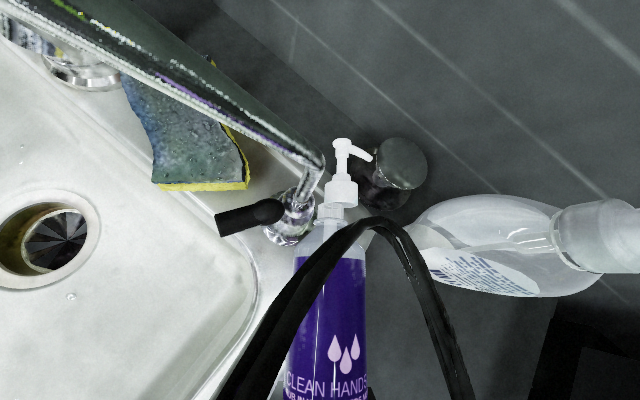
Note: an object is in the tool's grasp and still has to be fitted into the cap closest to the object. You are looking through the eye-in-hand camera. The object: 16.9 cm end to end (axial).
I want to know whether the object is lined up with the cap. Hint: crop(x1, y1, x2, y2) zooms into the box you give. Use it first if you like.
crop(270, 150, 410, 290)
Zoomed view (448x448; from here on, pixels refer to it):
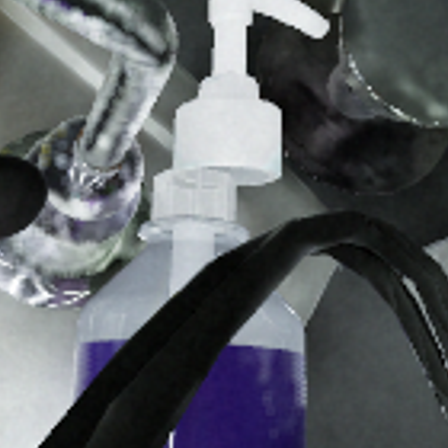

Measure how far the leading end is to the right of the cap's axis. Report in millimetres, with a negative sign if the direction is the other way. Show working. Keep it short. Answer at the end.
Leading end at (194, 179), cap at (226, 175)
Gap along the axis ≈ 2.1 mm
Pushed straight in, it lands at (195, 171)
Its miss has a component of 31.9 px to the left
Scale that way ≈ 4.37 px/mm
Offset = 31.9 / 4.37 = 7.3 mm
=> -7.3

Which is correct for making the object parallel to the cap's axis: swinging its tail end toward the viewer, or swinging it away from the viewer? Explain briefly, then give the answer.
If it were straight, the object would be seen about 78° from end-on
It's seen about 73° from end-on
Its tail end leans 78 - 73 = 5° toward the viewer, so its leading end points away from the viewer
=> Away
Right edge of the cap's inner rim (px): (270, 176)
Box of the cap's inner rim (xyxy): [183, 165, 270, 184]
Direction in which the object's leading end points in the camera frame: [0.05, -0.95, 0.32]
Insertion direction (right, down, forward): [0.04, -0.97, 0.22]
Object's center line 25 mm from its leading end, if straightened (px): (191, 291)
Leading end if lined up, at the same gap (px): (226, 184)
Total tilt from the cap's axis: 6 degrees
